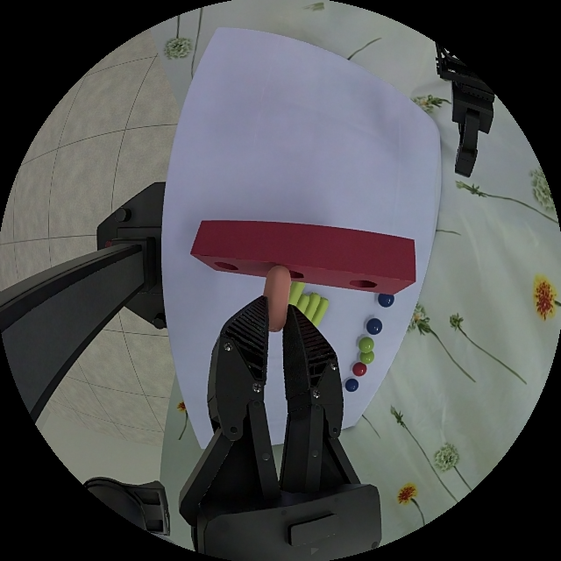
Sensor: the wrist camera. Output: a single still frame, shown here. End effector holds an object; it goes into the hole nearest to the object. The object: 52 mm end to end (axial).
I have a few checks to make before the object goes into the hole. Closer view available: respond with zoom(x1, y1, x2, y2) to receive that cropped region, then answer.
zoom(240, 230, 350, 340)
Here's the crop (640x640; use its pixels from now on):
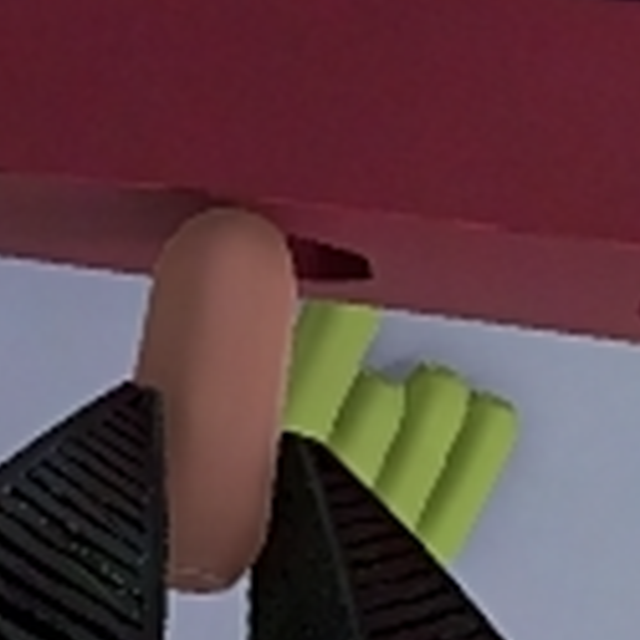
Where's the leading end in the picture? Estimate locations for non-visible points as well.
(234, 232)
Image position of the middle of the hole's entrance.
(292, 258)
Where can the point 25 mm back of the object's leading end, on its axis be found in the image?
(210, 386)
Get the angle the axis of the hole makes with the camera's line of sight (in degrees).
75
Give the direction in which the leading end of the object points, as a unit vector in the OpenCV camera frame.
[0.13, -0.85, 0.50]
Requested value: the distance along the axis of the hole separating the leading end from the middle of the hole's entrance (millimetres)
1.8
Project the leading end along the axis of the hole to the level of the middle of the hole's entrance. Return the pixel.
(237, 221)
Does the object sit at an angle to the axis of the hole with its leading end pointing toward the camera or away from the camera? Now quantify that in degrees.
17 degrees away
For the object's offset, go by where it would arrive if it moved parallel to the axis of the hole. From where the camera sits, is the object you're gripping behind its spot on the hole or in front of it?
In front
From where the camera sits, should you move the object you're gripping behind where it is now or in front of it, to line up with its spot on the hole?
Behind
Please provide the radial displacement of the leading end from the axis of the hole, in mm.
17.5
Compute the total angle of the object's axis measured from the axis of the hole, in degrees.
17
